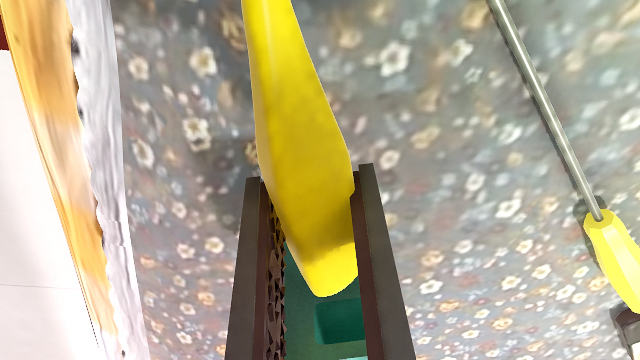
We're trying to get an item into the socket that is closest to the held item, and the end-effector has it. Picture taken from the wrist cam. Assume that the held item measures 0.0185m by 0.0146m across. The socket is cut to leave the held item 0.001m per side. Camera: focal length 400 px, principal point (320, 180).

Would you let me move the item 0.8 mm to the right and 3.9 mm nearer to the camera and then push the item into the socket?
Not yet. Swing the item's rear end 13° further from the camera, pivoting on its leading end. Turn it 25° clockwise, as seen from its rear end. Then make that move, and guide it straight in.

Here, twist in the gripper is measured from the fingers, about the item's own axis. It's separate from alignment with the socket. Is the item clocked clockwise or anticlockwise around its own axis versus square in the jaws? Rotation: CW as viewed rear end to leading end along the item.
Anticlockwise
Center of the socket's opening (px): (343, 320)
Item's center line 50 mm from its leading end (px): (310, 187)
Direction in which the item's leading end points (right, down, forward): [0.13, 0.62, 0.78]
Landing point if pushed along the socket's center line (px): (338, 311)
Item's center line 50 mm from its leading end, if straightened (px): (307, 155)
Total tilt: 13°
